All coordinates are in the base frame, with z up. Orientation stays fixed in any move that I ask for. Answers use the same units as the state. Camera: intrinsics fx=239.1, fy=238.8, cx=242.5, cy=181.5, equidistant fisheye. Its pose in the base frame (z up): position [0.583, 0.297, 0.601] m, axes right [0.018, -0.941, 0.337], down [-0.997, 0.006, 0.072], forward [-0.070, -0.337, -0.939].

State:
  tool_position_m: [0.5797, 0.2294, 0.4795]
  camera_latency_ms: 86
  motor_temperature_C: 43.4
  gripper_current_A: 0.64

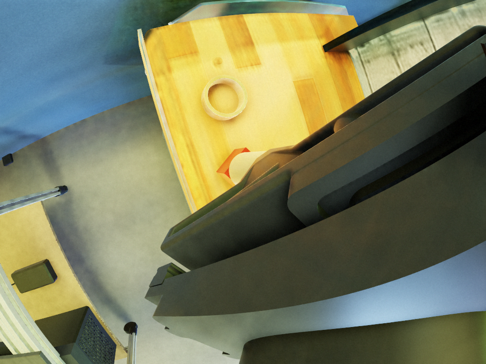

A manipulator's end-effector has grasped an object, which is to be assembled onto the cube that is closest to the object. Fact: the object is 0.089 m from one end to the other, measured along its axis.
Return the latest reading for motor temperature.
43.4 C

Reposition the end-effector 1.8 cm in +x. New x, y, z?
[0.5977, 0.2294, 0.4795]
